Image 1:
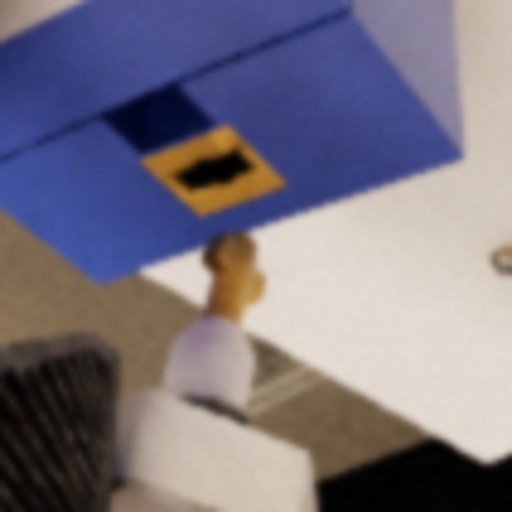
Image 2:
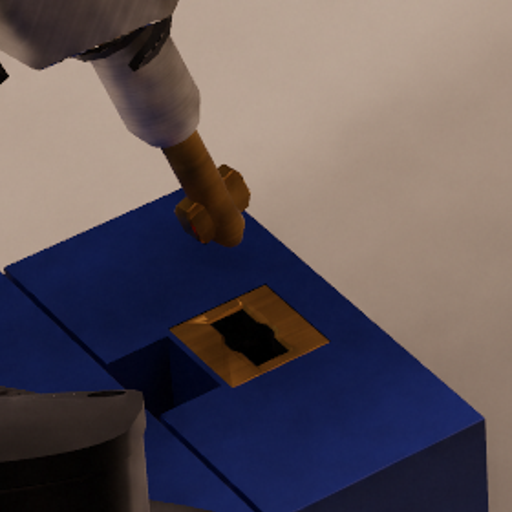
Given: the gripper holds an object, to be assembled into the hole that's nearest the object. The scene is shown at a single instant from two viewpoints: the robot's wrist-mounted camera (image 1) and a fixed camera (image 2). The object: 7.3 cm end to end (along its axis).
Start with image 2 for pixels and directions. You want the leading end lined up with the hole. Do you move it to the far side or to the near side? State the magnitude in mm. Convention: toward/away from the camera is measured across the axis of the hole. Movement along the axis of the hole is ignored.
near side, 5.3 mm
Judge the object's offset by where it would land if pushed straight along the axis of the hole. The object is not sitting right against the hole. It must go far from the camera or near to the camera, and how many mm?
Near to the camera, by 5.3 mm.
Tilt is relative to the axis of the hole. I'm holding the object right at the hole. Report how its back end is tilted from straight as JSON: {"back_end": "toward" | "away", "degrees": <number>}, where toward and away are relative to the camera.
{"back_end": "toward", "degrees": 5}
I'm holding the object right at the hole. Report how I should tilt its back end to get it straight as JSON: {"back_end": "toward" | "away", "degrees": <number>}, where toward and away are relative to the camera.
{"back_end": "away", "degrees": 5}
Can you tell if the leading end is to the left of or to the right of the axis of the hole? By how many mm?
left, 1.2 mm
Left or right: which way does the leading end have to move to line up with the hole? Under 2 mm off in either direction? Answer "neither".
neither
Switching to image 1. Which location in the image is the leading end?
(242, 237)
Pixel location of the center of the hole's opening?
(214, 173)
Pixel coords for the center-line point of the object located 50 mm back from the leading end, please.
(187, 462)
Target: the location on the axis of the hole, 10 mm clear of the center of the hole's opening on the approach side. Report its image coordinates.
(210, 221)
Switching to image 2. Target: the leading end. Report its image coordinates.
(233, 241)
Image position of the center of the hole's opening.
(249, 335)
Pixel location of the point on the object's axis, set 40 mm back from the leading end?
(133, 55)
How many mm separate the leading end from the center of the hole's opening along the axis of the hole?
14.1 mm
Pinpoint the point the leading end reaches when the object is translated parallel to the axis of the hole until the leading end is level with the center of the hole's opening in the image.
(239, 313)
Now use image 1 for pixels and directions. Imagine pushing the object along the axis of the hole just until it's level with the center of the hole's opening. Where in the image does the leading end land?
(246, 169)
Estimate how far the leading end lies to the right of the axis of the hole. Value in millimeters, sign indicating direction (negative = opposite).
5.2
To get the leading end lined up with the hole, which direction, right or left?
left
